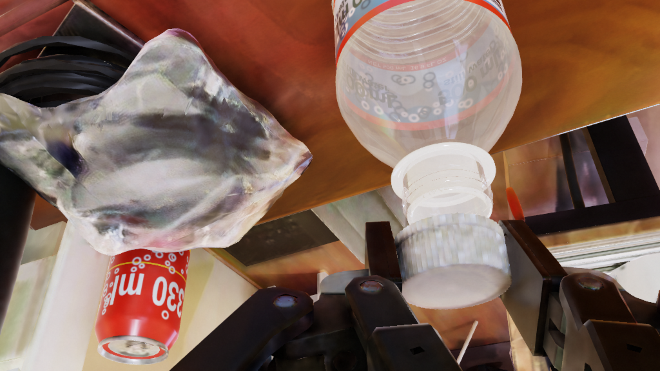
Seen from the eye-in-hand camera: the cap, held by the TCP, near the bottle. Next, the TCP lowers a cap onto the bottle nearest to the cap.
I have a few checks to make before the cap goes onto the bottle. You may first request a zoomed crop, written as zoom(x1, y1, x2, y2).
zoom(330, 100, 540, 310)
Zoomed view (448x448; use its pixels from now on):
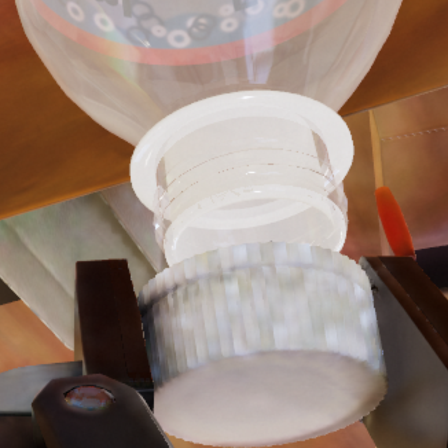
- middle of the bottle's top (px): x=254, y=245
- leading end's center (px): x=249, y=299
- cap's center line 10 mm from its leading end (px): x=260, y=369
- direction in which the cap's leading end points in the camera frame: [-0.03, -0.82, 0.57]
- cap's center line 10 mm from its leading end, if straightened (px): x=261, y=368
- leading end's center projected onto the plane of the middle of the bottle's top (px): x=238, y=227
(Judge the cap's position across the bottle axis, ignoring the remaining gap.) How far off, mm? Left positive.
1.8 mm
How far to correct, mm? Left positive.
-1.8 mm
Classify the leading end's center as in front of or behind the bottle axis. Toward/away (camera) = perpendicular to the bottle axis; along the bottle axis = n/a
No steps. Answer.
in front
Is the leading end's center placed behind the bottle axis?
no
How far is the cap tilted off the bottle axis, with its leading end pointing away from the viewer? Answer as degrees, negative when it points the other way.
-2
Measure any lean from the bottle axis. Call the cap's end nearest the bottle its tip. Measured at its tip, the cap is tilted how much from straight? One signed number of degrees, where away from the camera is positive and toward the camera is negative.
-2°
